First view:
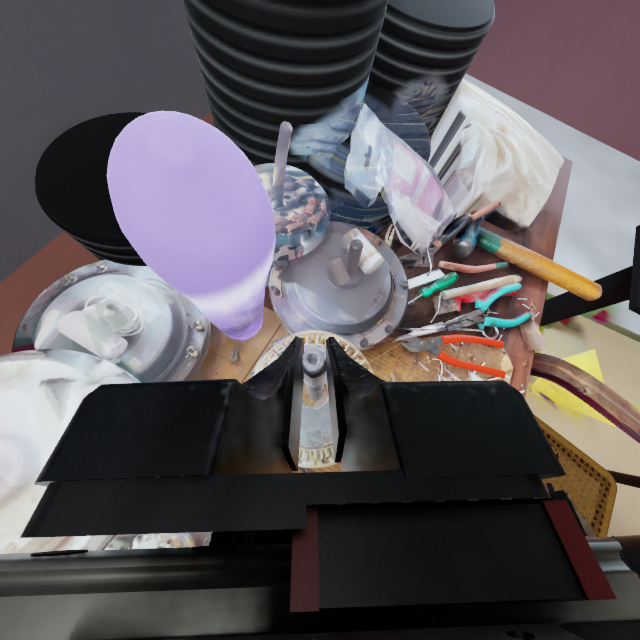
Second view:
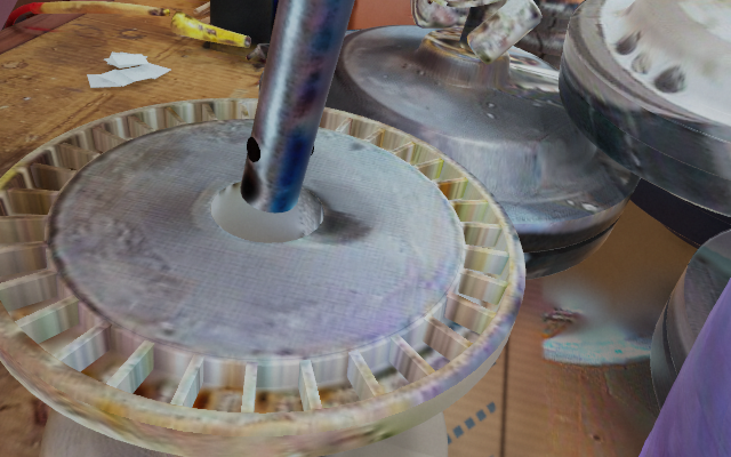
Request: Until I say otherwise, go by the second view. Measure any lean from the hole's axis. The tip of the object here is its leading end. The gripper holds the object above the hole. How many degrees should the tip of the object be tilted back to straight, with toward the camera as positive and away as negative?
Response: +5°

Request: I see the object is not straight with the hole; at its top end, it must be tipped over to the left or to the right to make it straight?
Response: It must be tipped to the left.
